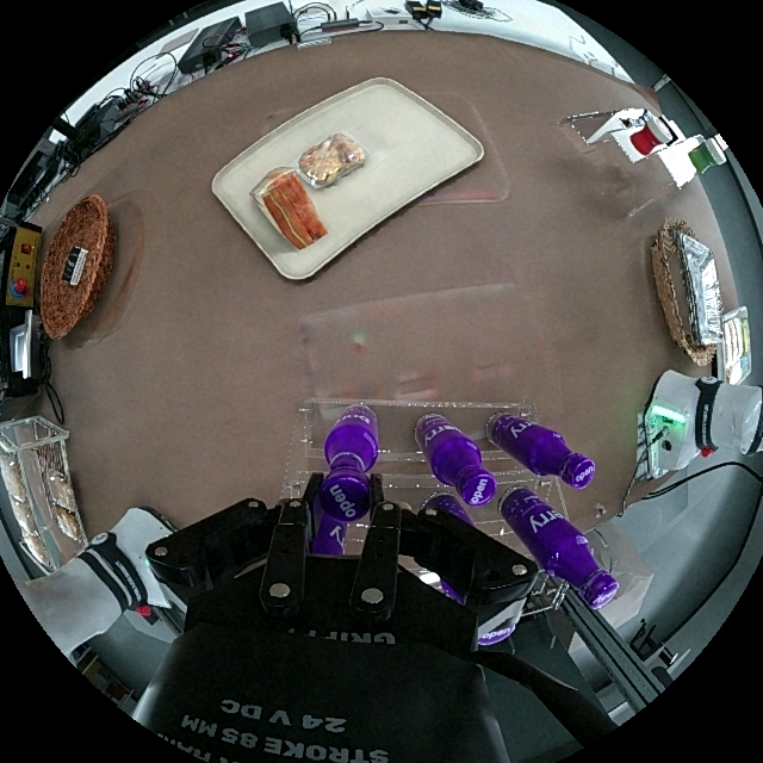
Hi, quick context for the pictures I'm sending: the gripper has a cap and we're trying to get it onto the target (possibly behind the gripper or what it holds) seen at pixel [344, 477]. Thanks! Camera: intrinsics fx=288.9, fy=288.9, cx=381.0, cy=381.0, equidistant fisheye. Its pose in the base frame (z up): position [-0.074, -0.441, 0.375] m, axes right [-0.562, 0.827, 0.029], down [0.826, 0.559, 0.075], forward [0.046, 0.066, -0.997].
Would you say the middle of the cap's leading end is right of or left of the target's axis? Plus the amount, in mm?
right, 3 mm
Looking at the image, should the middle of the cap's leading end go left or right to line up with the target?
left
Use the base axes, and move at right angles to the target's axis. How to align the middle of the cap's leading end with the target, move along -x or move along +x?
+x
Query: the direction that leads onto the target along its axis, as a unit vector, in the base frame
[0.00, 0.00, -1.00]
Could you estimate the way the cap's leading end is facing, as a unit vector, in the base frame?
[0.11, 0.06, -0.99]
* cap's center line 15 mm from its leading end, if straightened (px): (345, 502)
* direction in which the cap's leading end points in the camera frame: [-0.04, 0.05, 1.00]
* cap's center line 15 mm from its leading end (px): (345, 498)
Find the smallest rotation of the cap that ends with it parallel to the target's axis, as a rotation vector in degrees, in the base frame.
[-3, 6, 0]
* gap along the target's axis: 32 mm
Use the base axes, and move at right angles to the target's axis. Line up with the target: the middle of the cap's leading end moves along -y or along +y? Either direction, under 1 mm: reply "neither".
neither
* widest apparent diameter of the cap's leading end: 50 px
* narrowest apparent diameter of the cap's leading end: 46 px
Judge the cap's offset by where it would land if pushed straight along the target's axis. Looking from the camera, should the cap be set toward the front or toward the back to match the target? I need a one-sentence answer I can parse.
It should be set toward the back.
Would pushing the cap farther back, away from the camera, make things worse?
No
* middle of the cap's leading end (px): (347, 490)
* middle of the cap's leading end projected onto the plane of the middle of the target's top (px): (351, 470)
